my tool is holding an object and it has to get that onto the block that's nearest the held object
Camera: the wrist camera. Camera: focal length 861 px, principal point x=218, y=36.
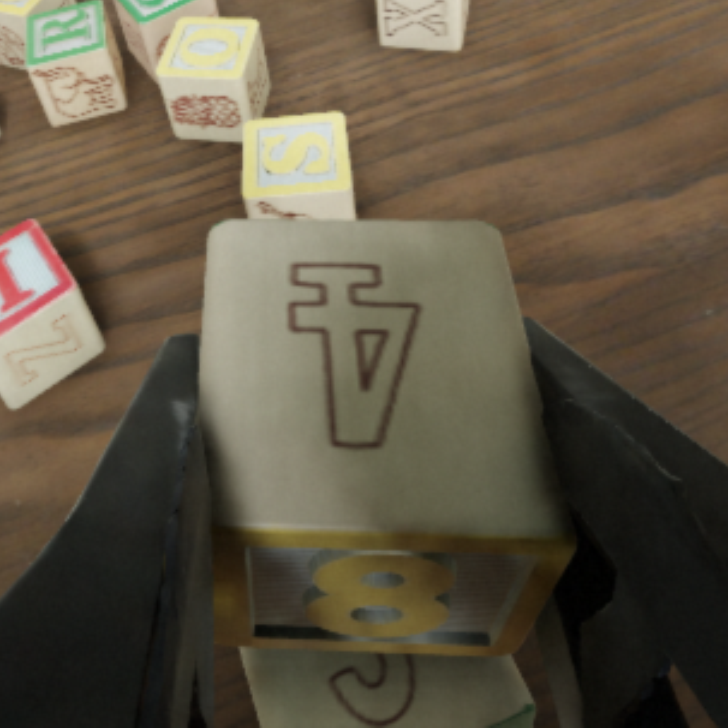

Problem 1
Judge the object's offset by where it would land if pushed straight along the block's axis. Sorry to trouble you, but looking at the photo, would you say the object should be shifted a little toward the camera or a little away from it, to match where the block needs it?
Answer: toward
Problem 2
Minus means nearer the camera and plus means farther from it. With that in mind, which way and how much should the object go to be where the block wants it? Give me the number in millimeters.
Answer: -5.2 mm
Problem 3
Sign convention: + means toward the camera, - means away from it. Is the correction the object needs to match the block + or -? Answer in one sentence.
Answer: The correction is +.
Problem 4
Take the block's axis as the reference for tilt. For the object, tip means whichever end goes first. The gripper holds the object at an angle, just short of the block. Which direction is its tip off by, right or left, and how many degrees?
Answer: Left, 7 degrees
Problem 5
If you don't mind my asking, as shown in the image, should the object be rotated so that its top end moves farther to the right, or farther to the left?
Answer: Its top end should move 7° farther to the left.
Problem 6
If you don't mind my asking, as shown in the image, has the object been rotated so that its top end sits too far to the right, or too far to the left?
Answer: Its top end sits 7° too far to the right.
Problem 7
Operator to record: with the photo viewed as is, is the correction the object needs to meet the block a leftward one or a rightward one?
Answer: Leftward
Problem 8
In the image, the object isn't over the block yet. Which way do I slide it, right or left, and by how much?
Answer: Left, 1.7 mm
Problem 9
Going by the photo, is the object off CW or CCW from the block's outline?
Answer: It's off 20° CW.
